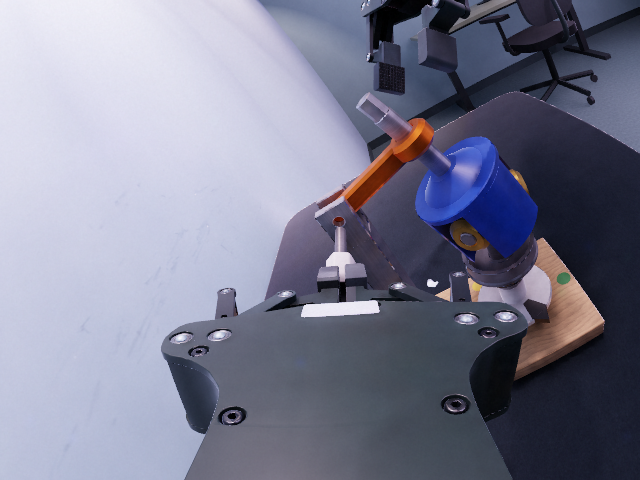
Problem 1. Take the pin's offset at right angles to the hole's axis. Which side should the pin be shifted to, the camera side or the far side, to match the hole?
The camera side, 3 mm.

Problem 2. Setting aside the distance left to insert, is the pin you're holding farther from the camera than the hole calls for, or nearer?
Farther

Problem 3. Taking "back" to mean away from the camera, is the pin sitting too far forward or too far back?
too far back

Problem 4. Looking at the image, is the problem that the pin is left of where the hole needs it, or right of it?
It's right of it.

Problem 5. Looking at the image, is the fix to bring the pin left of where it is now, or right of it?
The fix is to bring it left.
